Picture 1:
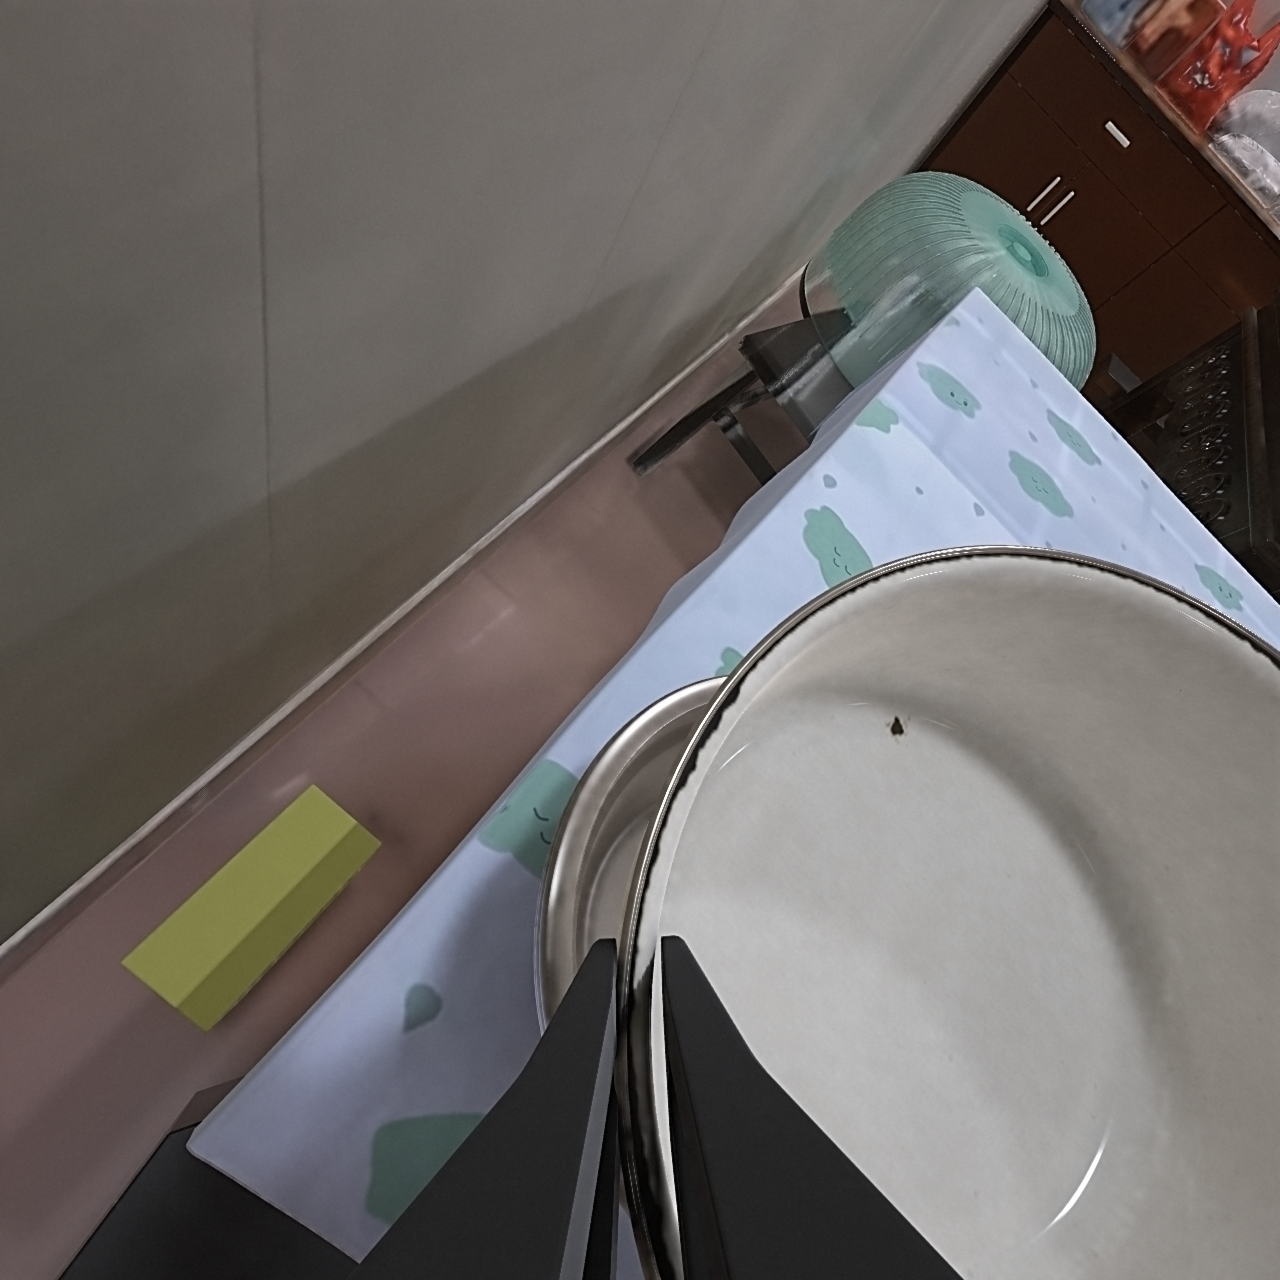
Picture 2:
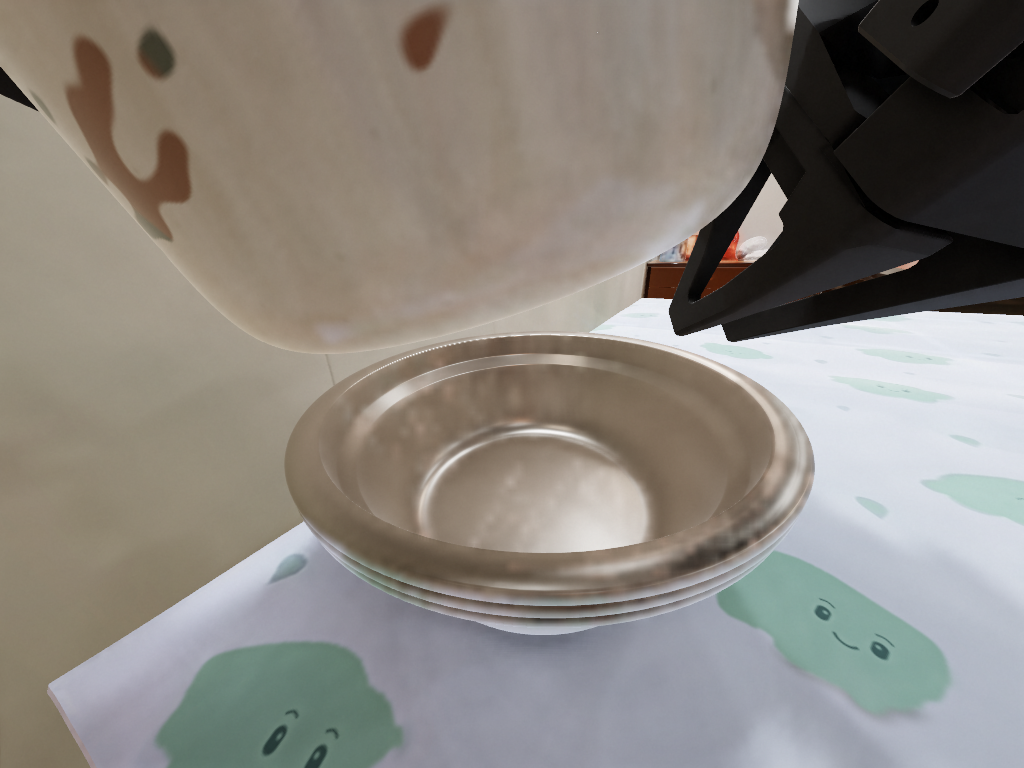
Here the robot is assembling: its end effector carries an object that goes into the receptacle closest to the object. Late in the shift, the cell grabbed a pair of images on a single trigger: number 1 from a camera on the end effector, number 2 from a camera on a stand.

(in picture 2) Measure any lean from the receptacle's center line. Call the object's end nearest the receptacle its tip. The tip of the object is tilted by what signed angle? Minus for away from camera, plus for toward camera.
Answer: -7°

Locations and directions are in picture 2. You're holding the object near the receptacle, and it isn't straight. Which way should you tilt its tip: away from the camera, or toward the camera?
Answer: toward

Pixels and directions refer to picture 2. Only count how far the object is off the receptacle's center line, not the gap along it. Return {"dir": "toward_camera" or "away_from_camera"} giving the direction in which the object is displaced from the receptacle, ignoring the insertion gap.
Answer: {"dir": "toward_camera"}

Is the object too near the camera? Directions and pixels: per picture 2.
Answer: Yes

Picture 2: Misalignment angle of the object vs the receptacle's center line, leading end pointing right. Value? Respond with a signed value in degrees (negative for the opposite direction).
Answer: +14

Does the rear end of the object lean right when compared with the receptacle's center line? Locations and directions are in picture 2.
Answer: No

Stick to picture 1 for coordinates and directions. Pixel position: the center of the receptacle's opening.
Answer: [808, 932]

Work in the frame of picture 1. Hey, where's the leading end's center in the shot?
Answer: [893, 961]

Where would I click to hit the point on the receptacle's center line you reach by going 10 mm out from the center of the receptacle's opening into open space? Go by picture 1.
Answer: [829, 932]

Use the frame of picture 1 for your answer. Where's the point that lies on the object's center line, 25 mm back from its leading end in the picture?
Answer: [955, 975]

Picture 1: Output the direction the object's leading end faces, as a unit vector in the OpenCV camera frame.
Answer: [-0.18, 0.33, 0.93]

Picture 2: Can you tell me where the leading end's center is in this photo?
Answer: [494, 263]

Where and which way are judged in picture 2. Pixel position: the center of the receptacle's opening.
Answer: [532, 382]

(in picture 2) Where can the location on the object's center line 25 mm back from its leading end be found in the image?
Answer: [469, 181]

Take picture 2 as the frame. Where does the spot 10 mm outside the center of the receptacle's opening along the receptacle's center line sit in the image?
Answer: [531, 360]

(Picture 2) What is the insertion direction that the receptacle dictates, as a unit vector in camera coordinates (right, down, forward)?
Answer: [0.04, 0.92, 0.40]

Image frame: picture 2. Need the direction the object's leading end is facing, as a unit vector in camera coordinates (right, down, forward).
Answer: [0.29, 0.82, 0.49]

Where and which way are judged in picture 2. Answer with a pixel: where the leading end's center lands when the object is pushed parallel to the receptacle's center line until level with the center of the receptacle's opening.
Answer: [502, 392]

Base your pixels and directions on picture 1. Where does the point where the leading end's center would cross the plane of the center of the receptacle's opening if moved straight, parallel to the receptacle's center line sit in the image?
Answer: [776, 959]
